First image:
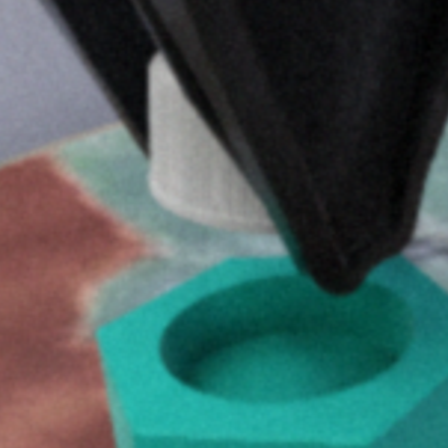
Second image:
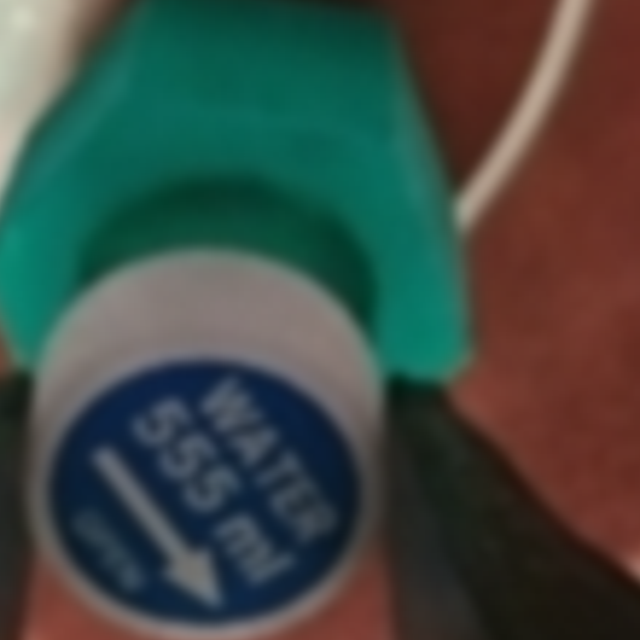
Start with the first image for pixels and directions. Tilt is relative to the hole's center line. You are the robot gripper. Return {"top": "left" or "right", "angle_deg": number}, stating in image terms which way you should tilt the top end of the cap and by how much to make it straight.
{"top": "left", "angle_deg": 7}

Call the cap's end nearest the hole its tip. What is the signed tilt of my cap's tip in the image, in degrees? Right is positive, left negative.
-7°

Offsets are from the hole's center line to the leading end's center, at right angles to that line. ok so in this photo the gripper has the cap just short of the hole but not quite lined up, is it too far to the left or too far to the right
too far to the right
